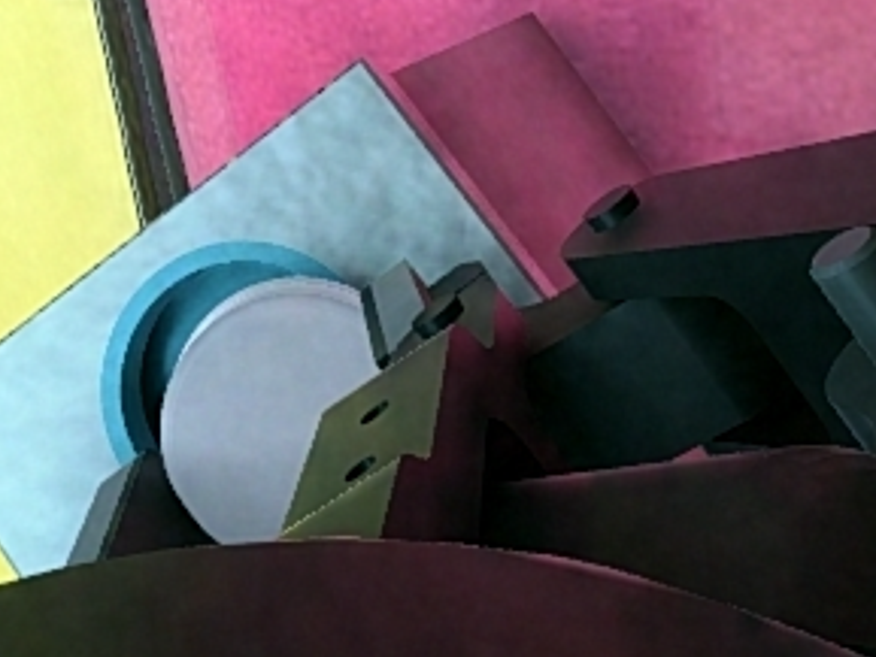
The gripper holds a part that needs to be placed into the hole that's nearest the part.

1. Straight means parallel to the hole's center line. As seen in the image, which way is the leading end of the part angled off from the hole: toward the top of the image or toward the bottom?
top

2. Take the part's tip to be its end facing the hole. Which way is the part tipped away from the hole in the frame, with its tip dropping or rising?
rising

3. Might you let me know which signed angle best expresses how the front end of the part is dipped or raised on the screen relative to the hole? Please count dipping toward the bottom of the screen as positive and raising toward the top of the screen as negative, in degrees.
-4.9°

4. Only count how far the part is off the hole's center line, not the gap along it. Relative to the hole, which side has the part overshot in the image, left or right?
Right

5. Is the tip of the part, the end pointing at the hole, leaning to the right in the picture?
No

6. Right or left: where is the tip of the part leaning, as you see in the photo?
left

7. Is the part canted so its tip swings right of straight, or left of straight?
Left

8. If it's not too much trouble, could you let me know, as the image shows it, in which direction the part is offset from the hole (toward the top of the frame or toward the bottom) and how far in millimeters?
Toward the bottom of the frame, 0.9 mm

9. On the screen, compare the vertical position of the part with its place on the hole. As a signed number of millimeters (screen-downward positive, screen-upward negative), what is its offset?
+0.9 mm

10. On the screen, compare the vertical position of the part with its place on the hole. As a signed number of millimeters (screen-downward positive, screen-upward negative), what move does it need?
-0.9 mm
